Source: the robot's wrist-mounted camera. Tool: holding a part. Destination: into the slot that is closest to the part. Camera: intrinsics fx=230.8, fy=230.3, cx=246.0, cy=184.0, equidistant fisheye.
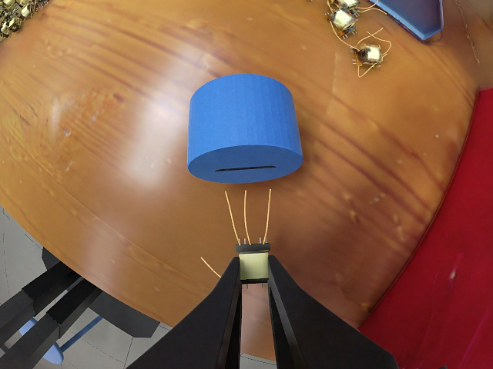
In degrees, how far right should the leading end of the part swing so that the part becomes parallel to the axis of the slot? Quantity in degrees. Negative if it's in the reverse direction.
-1

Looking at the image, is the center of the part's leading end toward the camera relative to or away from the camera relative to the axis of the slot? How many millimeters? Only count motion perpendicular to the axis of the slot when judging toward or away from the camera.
Away, 12.2 mm

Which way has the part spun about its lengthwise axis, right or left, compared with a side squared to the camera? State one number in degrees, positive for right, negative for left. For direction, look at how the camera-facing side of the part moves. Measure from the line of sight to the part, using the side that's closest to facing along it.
1
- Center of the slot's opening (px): (245,168)
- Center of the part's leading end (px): (247,190)
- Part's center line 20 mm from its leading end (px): (250,231)
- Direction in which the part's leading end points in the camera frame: [-0.05, -0.97, 0.24]
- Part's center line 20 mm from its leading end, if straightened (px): (250,231)
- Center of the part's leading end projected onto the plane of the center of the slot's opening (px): (247,176)
